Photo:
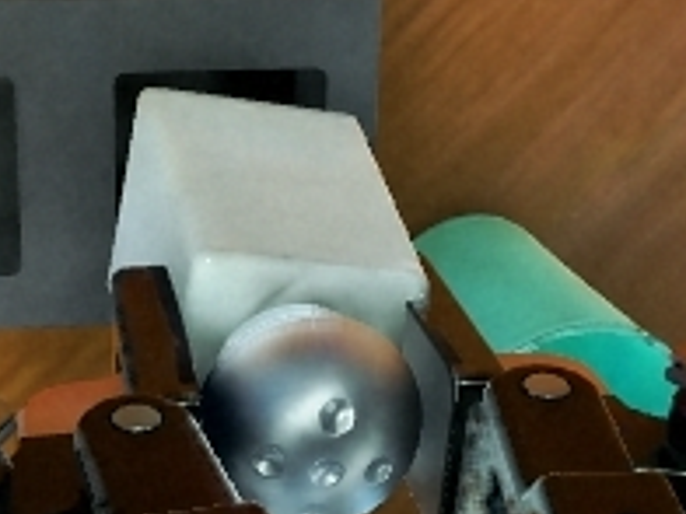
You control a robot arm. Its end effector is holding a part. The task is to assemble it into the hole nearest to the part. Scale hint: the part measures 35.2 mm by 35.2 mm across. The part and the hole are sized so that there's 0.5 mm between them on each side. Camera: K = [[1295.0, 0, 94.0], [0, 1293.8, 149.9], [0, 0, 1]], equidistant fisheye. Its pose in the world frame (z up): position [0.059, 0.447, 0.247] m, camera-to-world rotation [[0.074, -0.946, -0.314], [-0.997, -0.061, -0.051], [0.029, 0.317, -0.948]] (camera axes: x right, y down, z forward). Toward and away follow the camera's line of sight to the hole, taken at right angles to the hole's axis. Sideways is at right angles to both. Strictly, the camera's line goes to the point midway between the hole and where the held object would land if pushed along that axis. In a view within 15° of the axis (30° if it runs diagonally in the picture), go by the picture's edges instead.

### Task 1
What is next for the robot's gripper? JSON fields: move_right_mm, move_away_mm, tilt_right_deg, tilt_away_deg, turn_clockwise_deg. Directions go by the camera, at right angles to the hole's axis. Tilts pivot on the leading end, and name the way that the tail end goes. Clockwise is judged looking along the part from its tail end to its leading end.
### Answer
{"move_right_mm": 0.2, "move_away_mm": 0.2, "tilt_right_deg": 0, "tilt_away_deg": 0, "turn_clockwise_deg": -10}
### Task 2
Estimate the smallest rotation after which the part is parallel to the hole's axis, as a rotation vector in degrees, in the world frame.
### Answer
[0, 0, 0]
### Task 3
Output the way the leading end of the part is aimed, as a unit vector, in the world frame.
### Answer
[0.01, 0.00, -1.00]
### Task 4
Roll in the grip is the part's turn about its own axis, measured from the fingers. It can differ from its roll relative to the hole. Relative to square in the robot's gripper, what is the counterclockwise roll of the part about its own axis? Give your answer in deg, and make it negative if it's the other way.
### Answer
-10
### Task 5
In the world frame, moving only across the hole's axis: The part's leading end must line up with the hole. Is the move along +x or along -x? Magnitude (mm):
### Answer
-x, 0.1 mm
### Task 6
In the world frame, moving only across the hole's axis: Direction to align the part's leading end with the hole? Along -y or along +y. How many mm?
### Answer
-y, 0.3 mm
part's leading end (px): x=231, y=203
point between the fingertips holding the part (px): x=268, y=325
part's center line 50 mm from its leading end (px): x=283, y=348
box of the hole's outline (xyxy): [113, 67, 328, 272]
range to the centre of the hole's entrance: 22.2 cm
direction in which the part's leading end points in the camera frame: [-0.03, -0.32, 0.95]
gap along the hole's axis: 15.5 mm
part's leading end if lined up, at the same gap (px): x=232, y=204
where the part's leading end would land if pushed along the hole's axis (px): x=219, y=171
